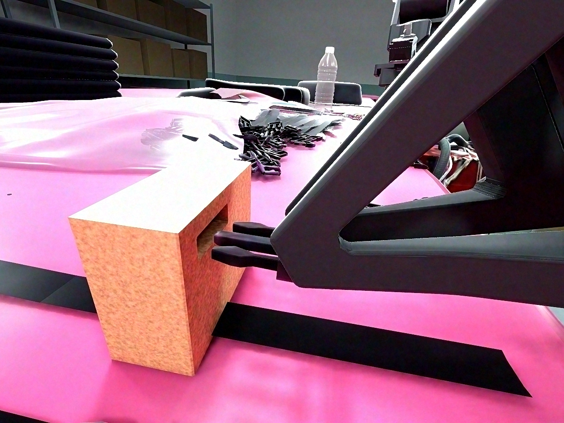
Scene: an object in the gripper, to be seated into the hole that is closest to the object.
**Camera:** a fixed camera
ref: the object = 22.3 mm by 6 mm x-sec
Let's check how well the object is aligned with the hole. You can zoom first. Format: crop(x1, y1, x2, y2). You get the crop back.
crop(140, 160, 290, 310)
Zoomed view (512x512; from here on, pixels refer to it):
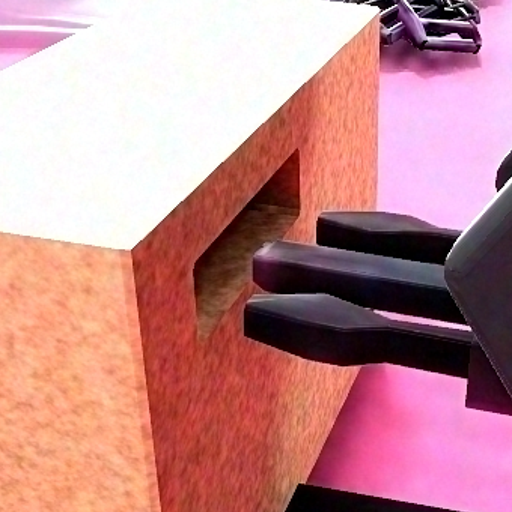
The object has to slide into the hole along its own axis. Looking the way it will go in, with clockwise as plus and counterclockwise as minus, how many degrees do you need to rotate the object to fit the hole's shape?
-3°
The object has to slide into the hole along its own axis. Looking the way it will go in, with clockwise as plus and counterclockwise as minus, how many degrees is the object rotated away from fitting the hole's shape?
+3°
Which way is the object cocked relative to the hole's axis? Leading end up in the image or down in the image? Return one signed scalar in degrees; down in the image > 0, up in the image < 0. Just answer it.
-1
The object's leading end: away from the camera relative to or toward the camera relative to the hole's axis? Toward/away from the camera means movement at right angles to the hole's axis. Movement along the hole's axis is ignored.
toward
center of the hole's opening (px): (254, 236)
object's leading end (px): (259, 262)
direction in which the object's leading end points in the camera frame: [-0.98, -0.15, 0.12]
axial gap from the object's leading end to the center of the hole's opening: 2.9 mm
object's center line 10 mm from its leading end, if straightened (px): (372, 279)
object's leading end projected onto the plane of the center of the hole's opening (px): (226, 258)
